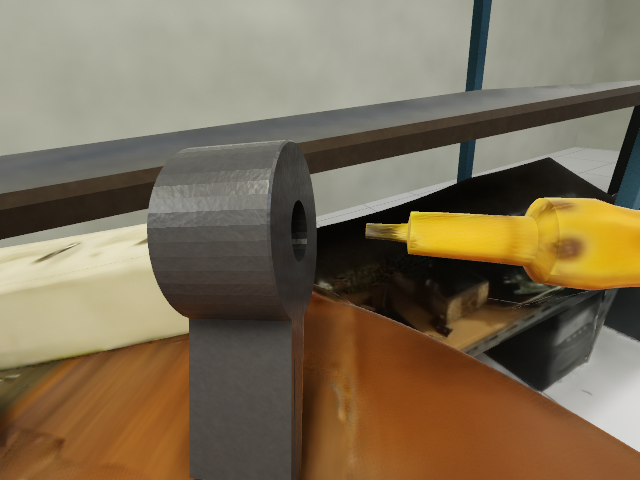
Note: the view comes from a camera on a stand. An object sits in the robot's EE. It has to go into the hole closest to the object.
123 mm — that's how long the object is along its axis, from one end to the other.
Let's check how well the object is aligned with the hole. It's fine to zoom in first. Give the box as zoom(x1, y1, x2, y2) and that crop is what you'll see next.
zoom(270, 30, 560, 320)
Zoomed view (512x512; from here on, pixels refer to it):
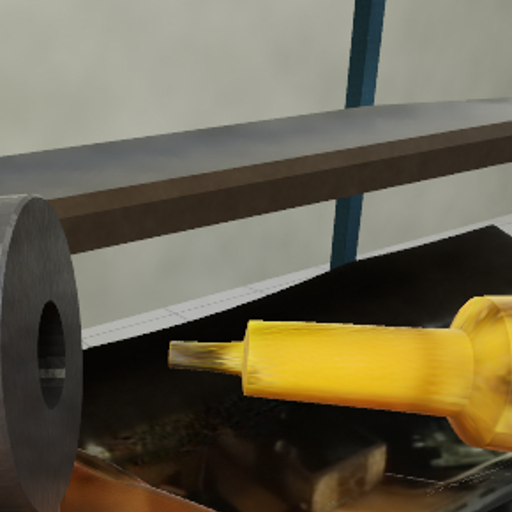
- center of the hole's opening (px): [52, 356]
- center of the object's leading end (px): [170, 354]
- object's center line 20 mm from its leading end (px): [310, 362]
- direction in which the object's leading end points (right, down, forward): [-0.97, -0.06, 0.24]
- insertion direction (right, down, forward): [-0.98, 0.02, 0.19]
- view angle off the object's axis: 85°
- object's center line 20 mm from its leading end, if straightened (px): [309, 350]
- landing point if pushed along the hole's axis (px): [52, 357]

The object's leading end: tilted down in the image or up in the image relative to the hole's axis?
up

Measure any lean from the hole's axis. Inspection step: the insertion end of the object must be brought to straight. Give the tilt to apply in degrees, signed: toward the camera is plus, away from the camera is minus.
3°
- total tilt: 6°
